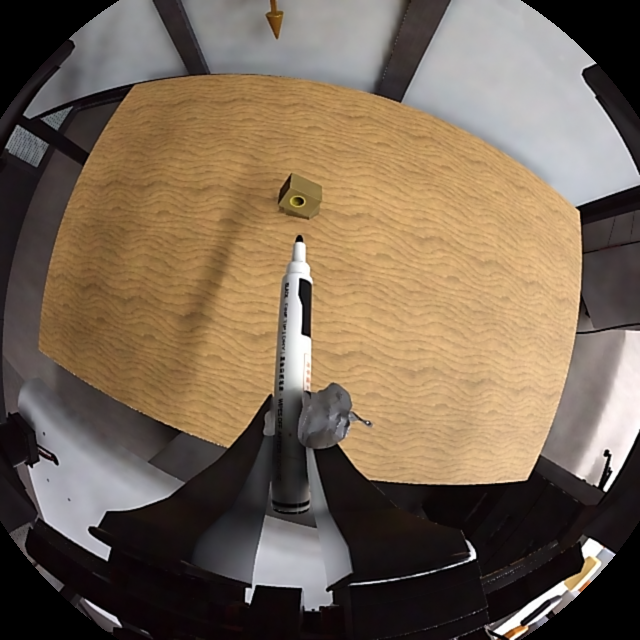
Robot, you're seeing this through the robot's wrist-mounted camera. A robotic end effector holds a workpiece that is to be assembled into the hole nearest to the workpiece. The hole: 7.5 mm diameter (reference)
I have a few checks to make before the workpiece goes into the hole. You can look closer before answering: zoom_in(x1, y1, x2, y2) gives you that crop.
zoom_in(250, 180, 360, 290)
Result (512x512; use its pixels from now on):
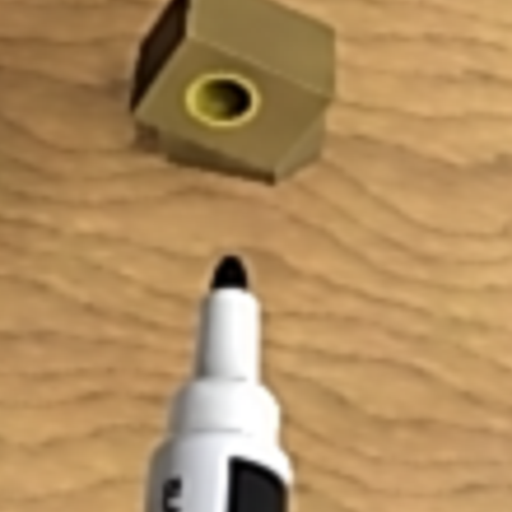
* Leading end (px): (231, 257)
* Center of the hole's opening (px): (222, 100)
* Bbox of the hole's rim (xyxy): [191, 77, 252, 121]
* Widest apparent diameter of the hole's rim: 61 px
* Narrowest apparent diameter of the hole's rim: 44 px
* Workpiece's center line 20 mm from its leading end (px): (222, 401)
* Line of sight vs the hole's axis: 42°
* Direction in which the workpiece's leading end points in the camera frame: [0.01, -0.93, 0.37]
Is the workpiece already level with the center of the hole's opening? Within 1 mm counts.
No
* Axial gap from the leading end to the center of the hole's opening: 23 mm
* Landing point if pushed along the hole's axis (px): (240, 122)
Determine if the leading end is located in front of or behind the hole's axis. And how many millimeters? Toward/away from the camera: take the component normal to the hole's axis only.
4 mm behind
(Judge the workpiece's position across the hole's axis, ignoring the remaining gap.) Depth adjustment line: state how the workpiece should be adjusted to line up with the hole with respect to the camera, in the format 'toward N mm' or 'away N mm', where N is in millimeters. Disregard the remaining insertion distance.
toward 4 mm
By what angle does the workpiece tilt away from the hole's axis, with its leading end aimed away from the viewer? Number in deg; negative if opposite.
0
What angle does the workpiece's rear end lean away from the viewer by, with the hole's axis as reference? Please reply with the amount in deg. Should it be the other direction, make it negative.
0
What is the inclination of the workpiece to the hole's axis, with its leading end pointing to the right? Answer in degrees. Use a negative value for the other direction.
0
